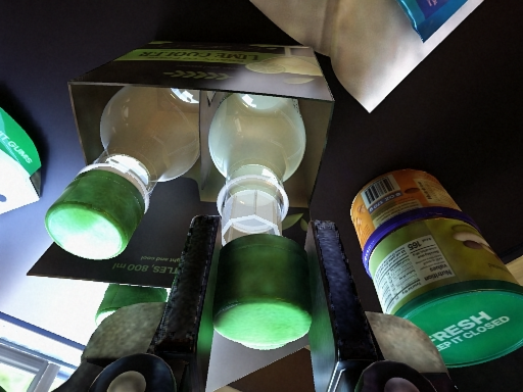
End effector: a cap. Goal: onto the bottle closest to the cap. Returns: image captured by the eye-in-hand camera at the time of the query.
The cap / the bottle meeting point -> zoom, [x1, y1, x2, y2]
[200, 180, 390, 370]
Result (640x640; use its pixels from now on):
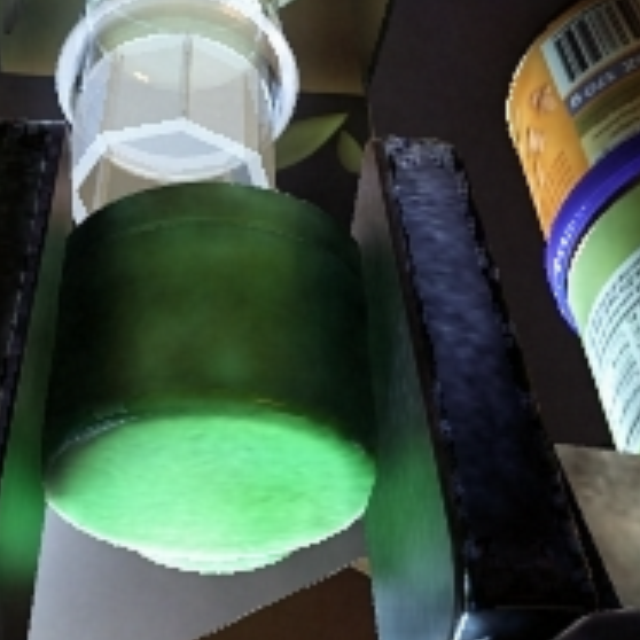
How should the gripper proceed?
Swing the cap's tail end 6° toward the camera, pivoting on its leading end. Shift the cap 4.0 mm left and 4.9 mm away from the camera. Then guide it straight on.
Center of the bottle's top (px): [169, 200]
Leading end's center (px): [211, 283]
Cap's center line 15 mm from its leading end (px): [208, 457]
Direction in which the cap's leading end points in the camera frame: [0.02, -0.67, 0.74]
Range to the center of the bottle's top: 10.3 cm
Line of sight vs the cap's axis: 55°
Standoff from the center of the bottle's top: 14.4 mm
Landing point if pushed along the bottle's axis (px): [213, 164]
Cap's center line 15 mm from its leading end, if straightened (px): [207, 445]
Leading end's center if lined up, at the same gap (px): [160, 319]
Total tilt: 6°
